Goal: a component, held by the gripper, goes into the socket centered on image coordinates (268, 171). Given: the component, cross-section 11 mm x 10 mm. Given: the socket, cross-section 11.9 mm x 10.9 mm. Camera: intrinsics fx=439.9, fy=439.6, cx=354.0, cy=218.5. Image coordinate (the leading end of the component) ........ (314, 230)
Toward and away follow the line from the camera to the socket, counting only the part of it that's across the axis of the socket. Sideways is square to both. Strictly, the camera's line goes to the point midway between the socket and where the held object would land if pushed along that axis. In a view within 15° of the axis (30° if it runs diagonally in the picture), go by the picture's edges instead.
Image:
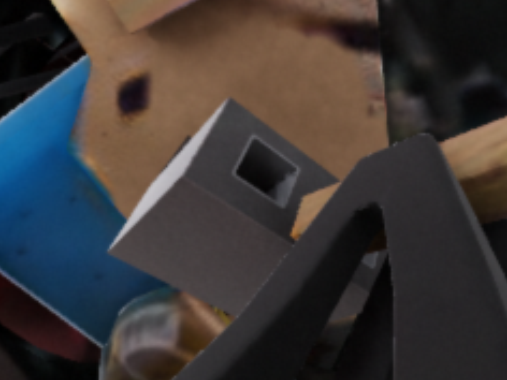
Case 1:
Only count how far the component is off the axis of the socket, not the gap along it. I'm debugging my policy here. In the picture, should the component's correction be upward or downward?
Upward

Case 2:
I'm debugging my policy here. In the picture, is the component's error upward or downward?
Downward

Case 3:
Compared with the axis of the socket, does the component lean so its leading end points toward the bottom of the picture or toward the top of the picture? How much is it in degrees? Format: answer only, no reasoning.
8° up

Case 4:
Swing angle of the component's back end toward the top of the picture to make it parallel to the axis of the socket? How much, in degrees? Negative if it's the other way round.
8

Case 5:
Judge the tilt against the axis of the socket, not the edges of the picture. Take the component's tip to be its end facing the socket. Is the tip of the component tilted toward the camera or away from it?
toward

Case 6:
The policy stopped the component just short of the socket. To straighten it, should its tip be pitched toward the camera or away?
Its tip should be pitched away from the camera.

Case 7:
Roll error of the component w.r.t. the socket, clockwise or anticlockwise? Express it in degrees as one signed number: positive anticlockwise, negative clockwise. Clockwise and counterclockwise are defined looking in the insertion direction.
1

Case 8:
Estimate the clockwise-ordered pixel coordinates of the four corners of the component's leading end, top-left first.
(302, 195), (336, 226), (326, 265), (288, 236)

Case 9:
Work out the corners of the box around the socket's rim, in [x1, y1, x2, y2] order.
[234, 136, 297, 206]

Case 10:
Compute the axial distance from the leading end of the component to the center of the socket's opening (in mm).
6

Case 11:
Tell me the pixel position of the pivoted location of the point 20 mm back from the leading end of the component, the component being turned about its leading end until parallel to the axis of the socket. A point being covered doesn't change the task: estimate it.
(384, 193)

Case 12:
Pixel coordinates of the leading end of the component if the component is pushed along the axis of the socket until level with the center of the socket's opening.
(298, 239)
